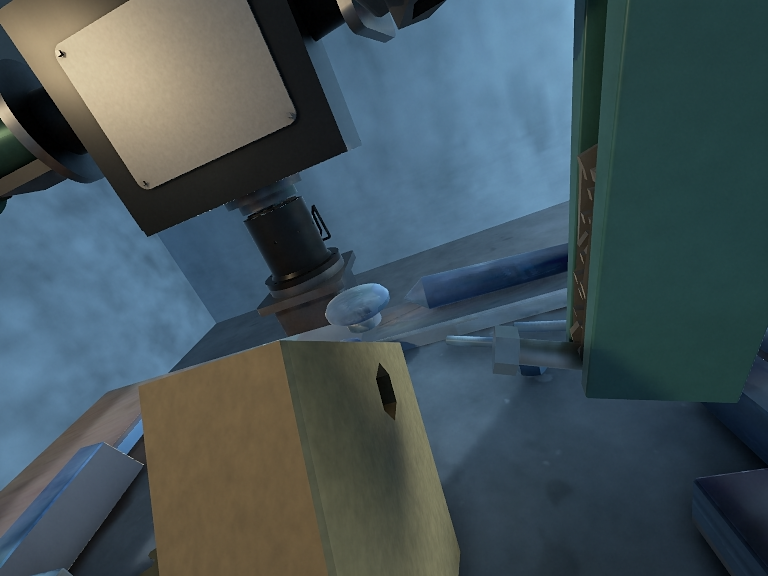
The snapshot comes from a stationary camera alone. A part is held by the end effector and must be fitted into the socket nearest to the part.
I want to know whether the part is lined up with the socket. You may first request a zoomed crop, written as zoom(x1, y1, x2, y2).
zoom(300, 160, 650, 510)
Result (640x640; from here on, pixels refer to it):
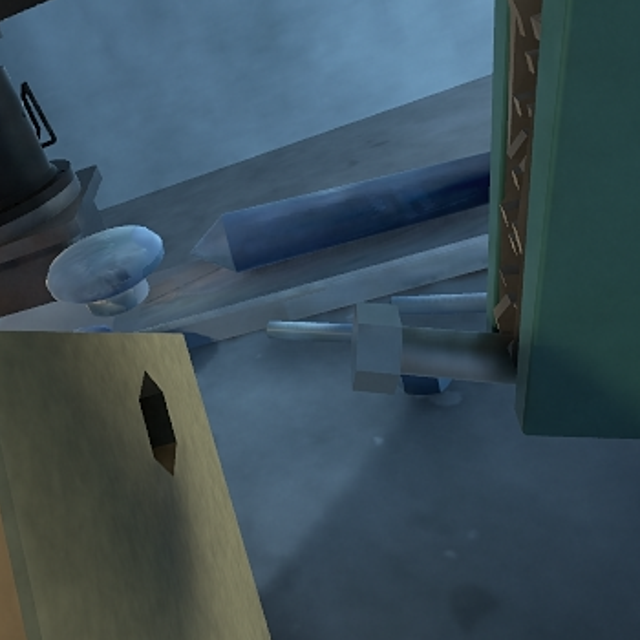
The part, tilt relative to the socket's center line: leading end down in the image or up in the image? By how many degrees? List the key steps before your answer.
Leading end at [354, 345]
10 mm back along its center line: [438, 353]
If it were straight, that would be at [433, 323]
The difference has a component of 30.2 px down in the image
At about 8.38 px/mm, that's 30.2 / 8.38 = 3.6 mm
Its back end leans asin(3.6 / 10) = 21° that way, so its leading end points up in the image
Final answer: Up, 21°
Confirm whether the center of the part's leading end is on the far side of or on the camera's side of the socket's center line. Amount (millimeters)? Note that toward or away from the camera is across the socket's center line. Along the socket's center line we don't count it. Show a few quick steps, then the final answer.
Leading end at [354, 345], socket at [158, 422]
Gap along the axis ≈ 25.7 mm
Pushed straight in, it lands at [166, 398]
Its miss has a component of 13.4 px away from the camera
Scale that way ≈ 2.0 px/mm
Offset = 13.4 / 2.0 = 6.7 mm
Final answer: Far side, 6.7 mm
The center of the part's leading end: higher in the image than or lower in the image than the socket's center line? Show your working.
Leading end at [354, 345], socket at [158, 422]
Gap along the axis ≈ 25.7 mm
Pushed straight in, it lands at [166, 398]
Its miss has a component of 20.9 px up in the image
Scale that way ≈ 7.96 px/mm
Offset = 20.9 / 7.96 = 2.6 mm
Final answer: Higher
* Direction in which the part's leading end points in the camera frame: [-0.97, -0.05, 0.24]
